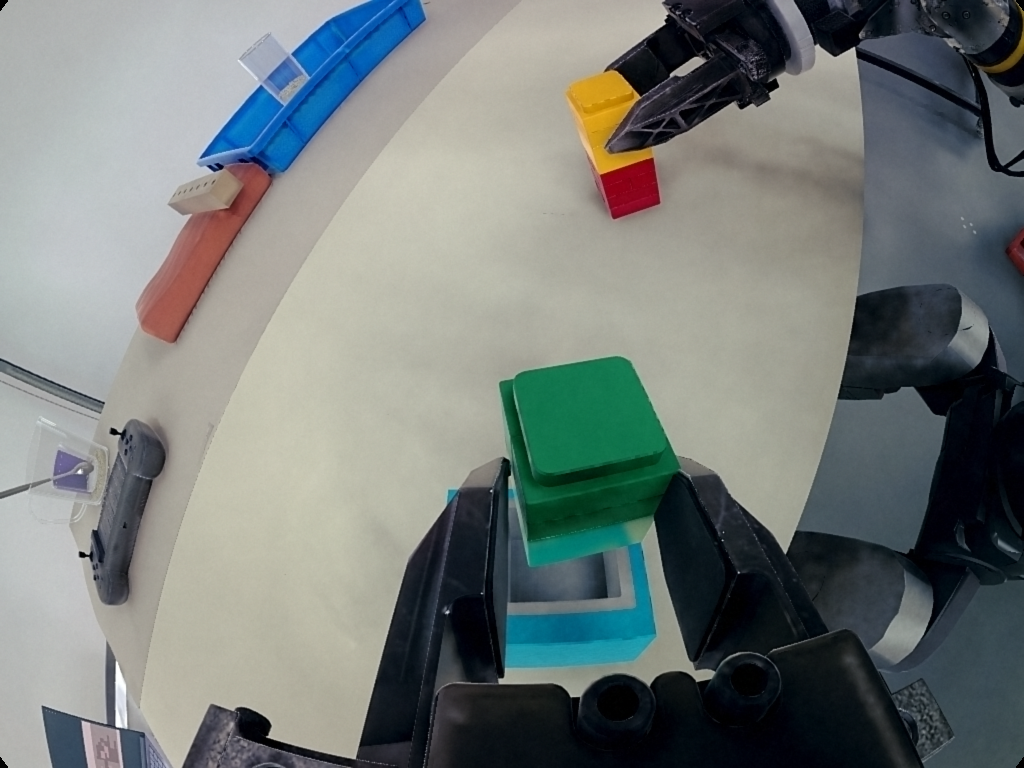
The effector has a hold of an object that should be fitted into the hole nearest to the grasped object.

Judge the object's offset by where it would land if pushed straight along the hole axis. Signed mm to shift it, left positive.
2 mm
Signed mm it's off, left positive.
-2 mm
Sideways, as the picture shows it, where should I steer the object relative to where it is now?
Further left
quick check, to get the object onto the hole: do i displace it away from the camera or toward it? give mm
away from the camera, 2 mm
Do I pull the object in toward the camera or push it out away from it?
Push it out away from the camera, 2 mm.
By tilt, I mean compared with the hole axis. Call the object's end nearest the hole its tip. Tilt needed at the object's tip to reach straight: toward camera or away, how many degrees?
Toward, 7°
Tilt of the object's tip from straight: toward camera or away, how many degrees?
Away, 7°
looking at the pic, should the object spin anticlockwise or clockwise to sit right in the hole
clockwise
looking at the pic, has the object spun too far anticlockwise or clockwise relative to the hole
anticlockwise
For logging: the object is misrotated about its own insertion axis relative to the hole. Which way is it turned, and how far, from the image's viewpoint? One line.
counterclockwise 10 degrees
